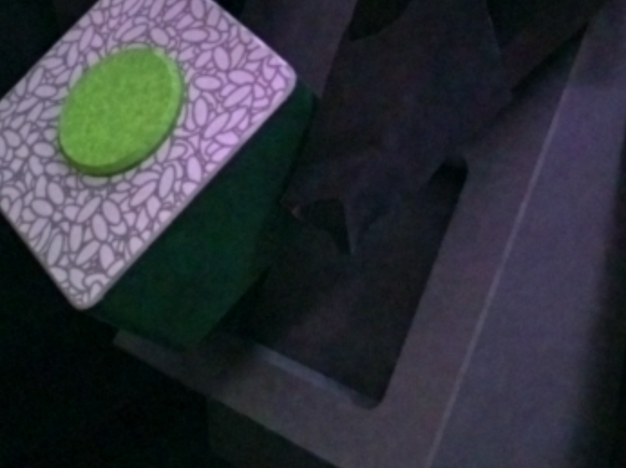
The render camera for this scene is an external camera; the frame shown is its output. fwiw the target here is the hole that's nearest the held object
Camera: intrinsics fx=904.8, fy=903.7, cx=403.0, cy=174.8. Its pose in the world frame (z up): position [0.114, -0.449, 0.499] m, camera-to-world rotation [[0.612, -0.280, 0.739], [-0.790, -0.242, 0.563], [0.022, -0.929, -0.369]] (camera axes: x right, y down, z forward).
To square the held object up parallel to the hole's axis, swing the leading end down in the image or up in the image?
up

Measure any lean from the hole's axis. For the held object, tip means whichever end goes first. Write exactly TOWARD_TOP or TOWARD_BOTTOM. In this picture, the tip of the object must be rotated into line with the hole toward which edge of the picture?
TOWARD_TOP

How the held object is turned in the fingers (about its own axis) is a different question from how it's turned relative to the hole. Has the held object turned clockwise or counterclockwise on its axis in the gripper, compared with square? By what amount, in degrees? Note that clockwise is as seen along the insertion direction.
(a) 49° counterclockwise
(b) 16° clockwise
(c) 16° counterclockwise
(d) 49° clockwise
b

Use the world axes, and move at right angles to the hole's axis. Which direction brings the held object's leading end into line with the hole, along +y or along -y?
-y

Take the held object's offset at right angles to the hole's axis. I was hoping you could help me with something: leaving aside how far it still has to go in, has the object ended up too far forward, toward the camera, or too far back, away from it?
back

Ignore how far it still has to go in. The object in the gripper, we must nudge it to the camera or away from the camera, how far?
To the camera, 5.4 mm.

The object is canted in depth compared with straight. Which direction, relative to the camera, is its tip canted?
Away from the camera

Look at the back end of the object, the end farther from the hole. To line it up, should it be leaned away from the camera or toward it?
Away

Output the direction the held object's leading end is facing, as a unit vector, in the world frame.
[0.72, 0.10, -0.69]

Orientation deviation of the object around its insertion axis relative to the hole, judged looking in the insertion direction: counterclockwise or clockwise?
clockwise

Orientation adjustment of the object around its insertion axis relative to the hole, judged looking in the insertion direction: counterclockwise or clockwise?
counterclockwise

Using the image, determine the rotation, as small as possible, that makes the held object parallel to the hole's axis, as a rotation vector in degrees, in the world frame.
[-3, -9, -5]

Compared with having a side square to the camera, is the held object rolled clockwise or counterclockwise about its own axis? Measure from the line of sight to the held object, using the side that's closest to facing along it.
clockwise
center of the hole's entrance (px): (325, 245)
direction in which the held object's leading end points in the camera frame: [0.35, 0.42, 0.84]
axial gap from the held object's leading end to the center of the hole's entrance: 25.0 mm
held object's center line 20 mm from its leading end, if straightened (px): (100, 137)
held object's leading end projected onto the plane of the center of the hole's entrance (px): (306, 225)
